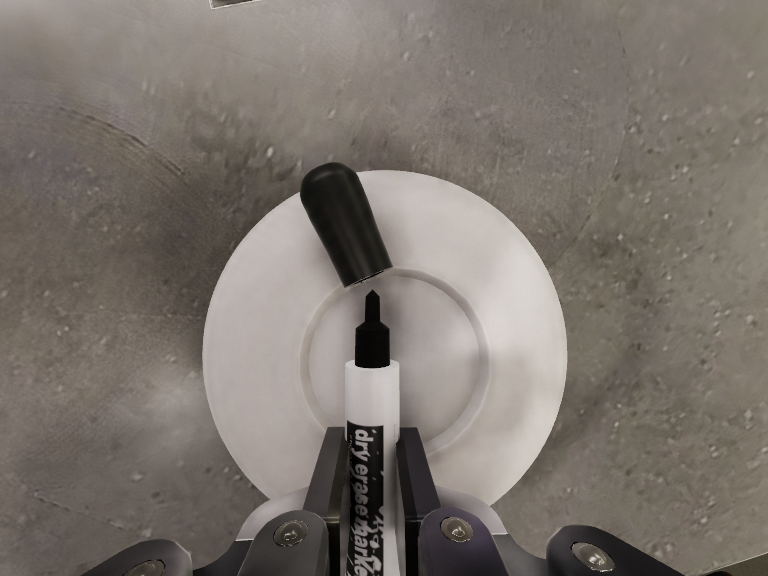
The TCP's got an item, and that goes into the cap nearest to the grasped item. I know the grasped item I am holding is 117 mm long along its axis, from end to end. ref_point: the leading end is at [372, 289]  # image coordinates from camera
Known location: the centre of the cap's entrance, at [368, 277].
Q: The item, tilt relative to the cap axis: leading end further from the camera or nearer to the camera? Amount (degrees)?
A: nearer, 1°
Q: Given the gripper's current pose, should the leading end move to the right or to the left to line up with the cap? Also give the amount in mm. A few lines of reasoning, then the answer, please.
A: Leading end at [372, 289], cap at [368, 277]
Gap along the axis ≈ 3.8 mm
Pushed straight in, it lands at [367, 276]
Its miss has a component of 1.4 px to the left
Scale that way ≈ 3.41 px/mm
Offset = 1.4 / 3.41 = 0.4 mm
Answer: right, 0.4 mm
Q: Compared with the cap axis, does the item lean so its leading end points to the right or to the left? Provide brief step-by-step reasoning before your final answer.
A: Leading end at [372, 289]
50 mm back along its center line: [372, 466]
If it were straight, that would be at [444, 452]
The difference has a component of 72.6 px to the left
At about 3.57 px/mm, that's 72.6 / 3.57 = 20.3 mm
Its tail end leans asin(20.3 / 50) = 24° that way, so its leading end points to the right
Answer: right
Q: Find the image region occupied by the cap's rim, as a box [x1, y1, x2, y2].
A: [353, 270, 384, 284]
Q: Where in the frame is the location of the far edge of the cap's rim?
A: [369, 278]
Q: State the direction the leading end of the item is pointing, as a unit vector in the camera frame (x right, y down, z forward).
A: [0.00, -1.00, 0.00]
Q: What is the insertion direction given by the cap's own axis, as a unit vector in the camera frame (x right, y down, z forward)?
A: [-0.40, -0.91, 0.00]
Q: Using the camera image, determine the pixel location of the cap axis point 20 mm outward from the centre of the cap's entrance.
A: [395, 337]
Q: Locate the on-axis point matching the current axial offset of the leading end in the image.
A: [374, 288]
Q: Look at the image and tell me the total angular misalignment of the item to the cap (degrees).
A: 24°
